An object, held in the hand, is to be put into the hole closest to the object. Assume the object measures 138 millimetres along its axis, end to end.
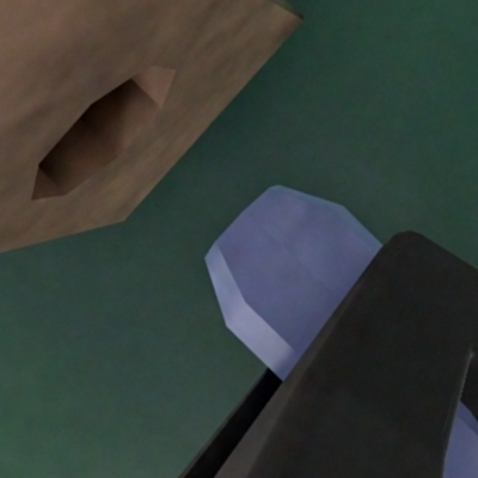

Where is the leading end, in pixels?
(241, 220)
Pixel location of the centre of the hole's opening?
(106, 133)
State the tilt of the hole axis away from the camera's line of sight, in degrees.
73 degrees
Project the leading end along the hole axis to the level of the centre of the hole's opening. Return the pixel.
(133, 114)
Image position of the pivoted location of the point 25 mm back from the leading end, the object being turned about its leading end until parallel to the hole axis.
(432, 407)
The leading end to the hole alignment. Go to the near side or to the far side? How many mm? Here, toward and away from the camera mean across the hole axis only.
near side, 2 mm
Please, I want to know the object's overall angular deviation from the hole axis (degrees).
1 degree
